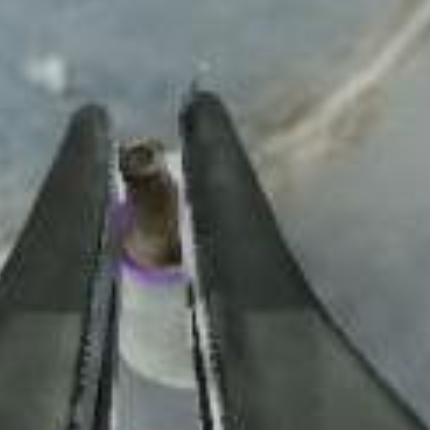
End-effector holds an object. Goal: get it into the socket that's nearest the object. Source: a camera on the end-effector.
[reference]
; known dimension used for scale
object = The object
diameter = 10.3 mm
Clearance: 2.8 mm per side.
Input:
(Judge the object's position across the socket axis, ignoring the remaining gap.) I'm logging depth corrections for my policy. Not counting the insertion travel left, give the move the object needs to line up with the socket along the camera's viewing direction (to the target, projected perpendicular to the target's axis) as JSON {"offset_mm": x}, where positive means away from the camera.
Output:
{"offset_mm": 8.3}

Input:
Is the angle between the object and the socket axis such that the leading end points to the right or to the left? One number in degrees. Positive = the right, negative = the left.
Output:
0
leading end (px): (164, 240)
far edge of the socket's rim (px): (149, 185)
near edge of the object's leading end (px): (174, 272)
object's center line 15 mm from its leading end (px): (148, 185)
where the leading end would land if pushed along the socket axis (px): (175, 276)
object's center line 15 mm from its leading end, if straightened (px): (148, 185)
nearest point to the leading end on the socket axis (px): (151, 190)
